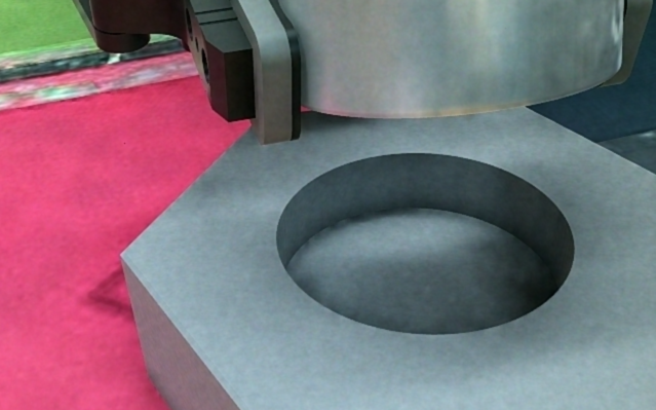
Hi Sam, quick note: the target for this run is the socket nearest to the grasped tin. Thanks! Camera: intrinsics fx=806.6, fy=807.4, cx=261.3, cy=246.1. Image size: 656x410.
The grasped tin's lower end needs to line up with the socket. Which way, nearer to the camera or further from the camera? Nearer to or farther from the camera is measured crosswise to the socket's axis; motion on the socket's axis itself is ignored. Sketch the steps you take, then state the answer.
Leading end at [447, 77], socket at [421, 231]
Gap along the axis ≈ 39.1 mm
Pushed straight in, it lands at [433, 244]
Its miss has a component of 12.0 px nearer to the camera
Scale that way ≈ 2.87 px/mm
Offset = 12.0 / 2.87 = 4.2 mm
Answer: further
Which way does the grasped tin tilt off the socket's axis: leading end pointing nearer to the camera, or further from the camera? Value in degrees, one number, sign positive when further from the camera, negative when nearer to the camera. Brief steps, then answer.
If it were straight, the grasped tin would be seen about 63° from end-on
It's seen about 78° from end-on
Its top leans 78 - 63 = 15° further from the camera, so its leading end points nearer to the camera
Answer: -15
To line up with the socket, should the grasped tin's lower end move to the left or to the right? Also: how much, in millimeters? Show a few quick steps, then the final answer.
Leading end at [447, 77], socket at [421, 231]
Gap along the axis ≈ 39.1 mm
Pushed straight in, it lands at [433, 244]
Its miss has a component of 13.5 px to the right
Scale that way ≈ 4.74 px/mm
Offset = 13.5 / 4.74 = 2.8 mm
Answer: left, 2.8 mm
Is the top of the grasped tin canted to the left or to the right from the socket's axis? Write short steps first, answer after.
Leading end at [447, 77]
10 mm back along its center line: [444, 21]
If it were straight, that would be at [451, 25]
The difference has a component of 6.9 px to the left
At about 5.8 px/mm, that's 6.9 / 5.8 = 1.2 mm
Its top leans asin(1.2 / 10) = 7° that way, so its leading end points to the right
Answer: left
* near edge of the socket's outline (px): [412, 333]
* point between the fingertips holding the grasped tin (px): [452, 63]
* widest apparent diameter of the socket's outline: 297 px
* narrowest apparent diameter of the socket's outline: 181 px
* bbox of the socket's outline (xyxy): [276, 153, 573, 333]
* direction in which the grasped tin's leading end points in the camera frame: [0.13, 0.92, 0.38]
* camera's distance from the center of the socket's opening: 17.9 cm
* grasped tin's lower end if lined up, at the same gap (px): [432, 66]
